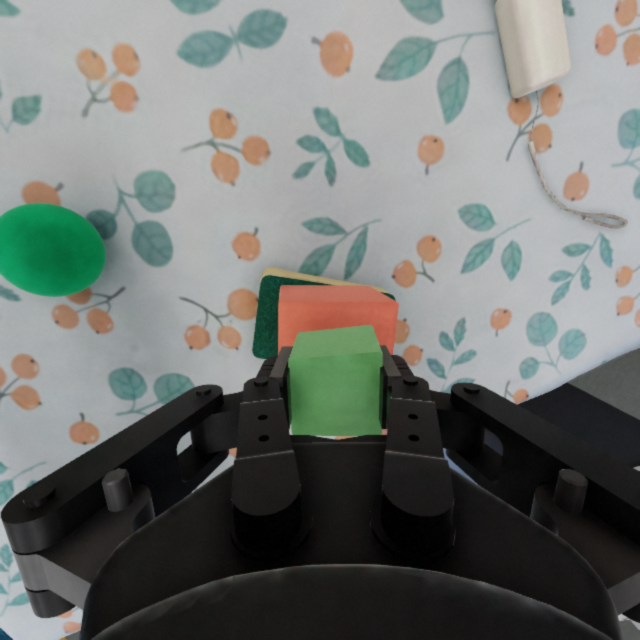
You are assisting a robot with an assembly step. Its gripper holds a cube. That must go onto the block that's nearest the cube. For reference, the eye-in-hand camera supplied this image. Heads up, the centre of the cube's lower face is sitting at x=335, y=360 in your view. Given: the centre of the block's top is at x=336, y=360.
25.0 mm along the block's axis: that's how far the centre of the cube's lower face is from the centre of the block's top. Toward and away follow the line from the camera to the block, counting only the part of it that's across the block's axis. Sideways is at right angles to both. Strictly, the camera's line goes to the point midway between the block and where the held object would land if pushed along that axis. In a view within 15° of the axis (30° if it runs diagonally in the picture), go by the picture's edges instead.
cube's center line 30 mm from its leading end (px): x=336, y=386
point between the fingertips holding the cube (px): x=333, y=369
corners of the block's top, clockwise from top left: x=277, y=300, x=399, y=302, x=388, y=414, x=277, y=416
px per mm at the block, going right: 1.7
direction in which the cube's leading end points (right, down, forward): [0.02, -0.23, 0.97]
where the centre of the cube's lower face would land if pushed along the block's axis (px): x=328, y=345
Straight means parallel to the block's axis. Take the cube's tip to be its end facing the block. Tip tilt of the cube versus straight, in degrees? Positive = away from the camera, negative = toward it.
+3°
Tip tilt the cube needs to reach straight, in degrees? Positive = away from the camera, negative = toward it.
-3°
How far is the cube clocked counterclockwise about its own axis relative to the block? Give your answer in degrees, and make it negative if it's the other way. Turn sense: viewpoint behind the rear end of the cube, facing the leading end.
3
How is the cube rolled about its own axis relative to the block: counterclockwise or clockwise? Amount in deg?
counterclockwise, 3°
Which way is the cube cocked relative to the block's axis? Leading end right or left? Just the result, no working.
right
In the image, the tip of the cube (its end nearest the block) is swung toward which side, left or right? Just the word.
right
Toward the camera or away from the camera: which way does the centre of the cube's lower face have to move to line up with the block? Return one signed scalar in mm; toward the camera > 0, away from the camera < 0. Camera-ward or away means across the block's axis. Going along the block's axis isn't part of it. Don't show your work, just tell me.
-10.8
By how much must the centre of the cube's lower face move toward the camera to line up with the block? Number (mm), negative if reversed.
-10.8
